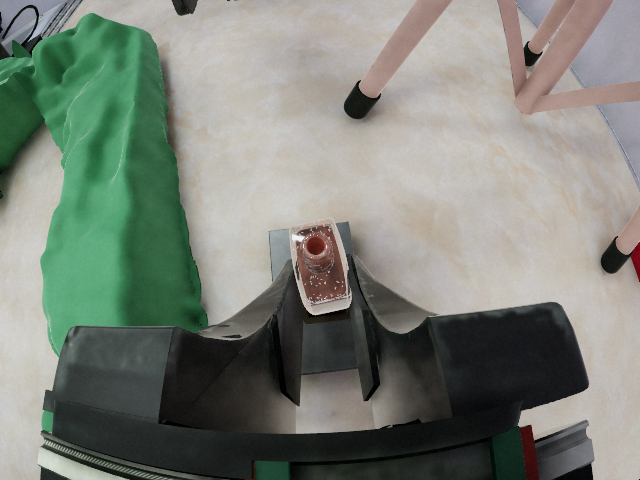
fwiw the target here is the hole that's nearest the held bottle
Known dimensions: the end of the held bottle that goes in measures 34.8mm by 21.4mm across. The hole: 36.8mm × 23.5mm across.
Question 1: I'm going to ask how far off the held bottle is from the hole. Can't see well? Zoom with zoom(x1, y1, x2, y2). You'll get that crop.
zoom(270, 220, 410, 360)
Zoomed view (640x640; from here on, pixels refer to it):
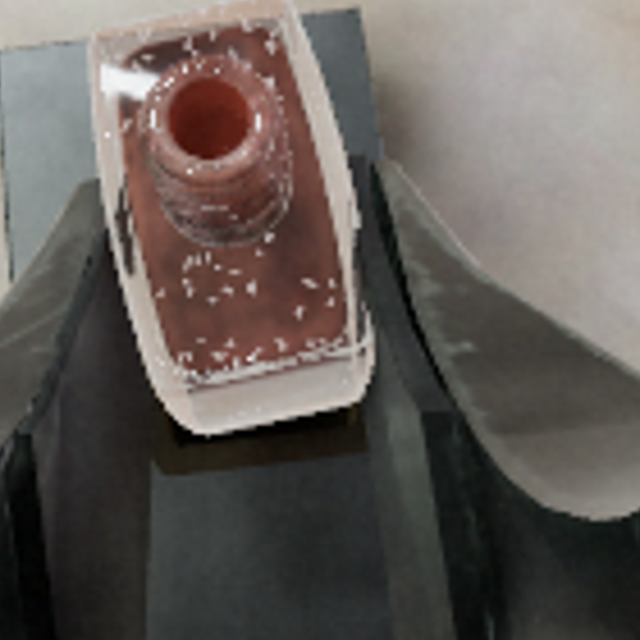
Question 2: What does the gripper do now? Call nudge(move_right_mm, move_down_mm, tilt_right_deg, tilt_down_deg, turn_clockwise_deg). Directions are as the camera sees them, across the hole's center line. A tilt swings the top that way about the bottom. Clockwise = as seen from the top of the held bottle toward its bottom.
nudge(-0.5, -1.9, 3, 3, 5)
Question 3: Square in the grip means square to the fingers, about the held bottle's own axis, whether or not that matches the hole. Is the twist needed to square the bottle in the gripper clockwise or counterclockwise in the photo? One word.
clockwise
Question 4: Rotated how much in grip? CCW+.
+8.1°
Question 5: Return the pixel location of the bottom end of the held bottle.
(247, 274)
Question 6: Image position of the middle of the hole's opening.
(244, 274)
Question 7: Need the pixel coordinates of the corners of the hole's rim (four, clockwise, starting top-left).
(124, 131), (326, 107), (371, 423), (157, 449)
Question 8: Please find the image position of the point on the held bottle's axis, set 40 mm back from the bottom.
(213, 139)
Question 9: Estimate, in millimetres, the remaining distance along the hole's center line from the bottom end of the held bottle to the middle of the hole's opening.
Unclear from nearly end-on: roughly 3 to 21 mm. A look from the side would settle it.
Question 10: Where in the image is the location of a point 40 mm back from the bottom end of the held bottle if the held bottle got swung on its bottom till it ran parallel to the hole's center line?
(242, 164)
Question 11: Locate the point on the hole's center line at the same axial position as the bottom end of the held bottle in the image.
(243, 256)
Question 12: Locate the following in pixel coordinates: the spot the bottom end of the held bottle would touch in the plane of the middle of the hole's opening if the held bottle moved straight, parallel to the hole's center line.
(248, 290)
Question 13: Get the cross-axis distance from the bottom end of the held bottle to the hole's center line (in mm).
2 mm
